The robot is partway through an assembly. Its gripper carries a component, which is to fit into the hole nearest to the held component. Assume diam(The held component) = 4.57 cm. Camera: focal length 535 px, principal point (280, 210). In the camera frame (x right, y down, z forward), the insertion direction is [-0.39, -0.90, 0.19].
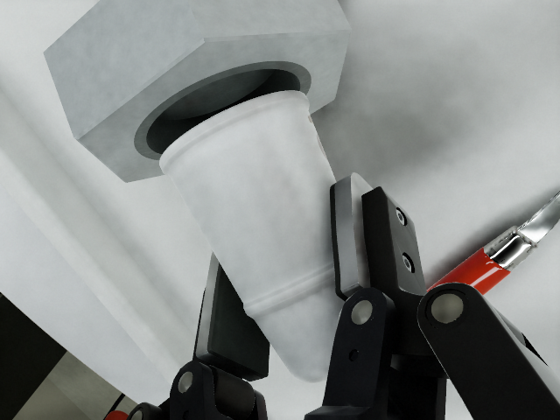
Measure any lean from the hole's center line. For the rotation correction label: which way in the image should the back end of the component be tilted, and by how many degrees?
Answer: Left, 3°

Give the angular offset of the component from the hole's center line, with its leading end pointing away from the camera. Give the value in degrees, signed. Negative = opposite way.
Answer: -6

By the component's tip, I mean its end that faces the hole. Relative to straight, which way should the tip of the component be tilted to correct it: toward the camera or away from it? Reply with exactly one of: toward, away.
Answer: away
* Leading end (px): (233, 131)
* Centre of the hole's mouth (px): (225, 116)
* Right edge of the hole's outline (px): (300, 85)
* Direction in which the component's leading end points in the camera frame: [-0.43, -0.90, 0.09]
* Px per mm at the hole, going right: 3.5
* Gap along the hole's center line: 4.8 mm
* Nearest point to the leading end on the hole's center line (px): (231, 131)
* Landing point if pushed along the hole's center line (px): (227, 117)
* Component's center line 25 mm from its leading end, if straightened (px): (267, 211)
